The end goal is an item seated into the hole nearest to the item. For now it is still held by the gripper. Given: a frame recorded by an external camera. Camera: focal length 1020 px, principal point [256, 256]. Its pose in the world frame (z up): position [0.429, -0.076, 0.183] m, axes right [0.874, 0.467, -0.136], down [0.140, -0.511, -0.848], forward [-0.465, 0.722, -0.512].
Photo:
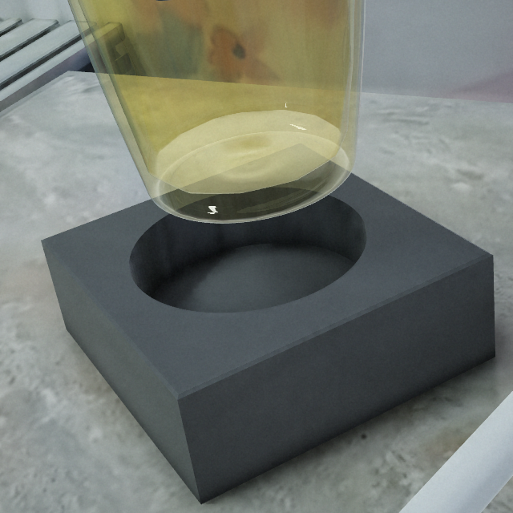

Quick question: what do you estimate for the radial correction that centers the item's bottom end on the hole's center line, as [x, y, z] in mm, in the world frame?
[2.9, -12.9, 0.0]
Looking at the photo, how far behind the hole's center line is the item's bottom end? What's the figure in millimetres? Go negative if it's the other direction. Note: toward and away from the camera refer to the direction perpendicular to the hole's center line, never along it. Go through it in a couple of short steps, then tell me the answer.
Bottom at [251, 173], hole at [247, 244]
Gap along the axis ≈ 16.2 mm
Pushed straight in, it lands at [259, 221]
Its miss has a component of 20.6 px away from the viewer
Scale that way ≈ 1.66 px/mm
Offset = 20.6 / 1.66 = 12.4 mm
Answer: 12.4
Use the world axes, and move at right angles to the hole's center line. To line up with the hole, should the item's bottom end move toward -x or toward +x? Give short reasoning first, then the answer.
Move to the right ≈ -4.5 mm, along [0.84, 0.54, 0.00]
Move away from the viewer ≈ -12.4 mm, along [-0.54, 0.84, 0.00]
x: -4.5 × 0.84 + -12.4 × -0.54 = 2.9 mm
Answer: +x
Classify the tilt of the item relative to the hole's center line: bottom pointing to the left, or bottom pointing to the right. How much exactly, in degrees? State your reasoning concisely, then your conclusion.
Bottom at [251, 173]
30 mm back along its center line: [235, 77]
If it were straight, that would be at [236, 77]
The difference has a component of 1.5 px to the left
At about 3.6 px/mm, that's 1.5 / 3.6 = 0.4 mm
Its top leans asin(0.4 / 30) = 1° that way, so its bottom points to the right
Answer: 1° right
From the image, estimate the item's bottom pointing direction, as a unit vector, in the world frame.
[0.01, 0.01, -1.00]
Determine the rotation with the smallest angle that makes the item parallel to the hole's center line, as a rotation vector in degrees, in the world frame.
[-1, 1, 0]
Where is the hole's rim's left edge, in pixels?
[129, 262]
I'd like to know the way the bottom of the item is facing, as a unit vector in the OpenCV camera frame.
[0.15, 0.84, 0.51]
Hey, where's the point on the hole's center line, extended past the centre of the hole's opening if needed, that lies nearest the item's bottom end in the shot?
[239, 194]
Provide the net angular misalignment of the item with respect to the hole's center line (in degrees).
1
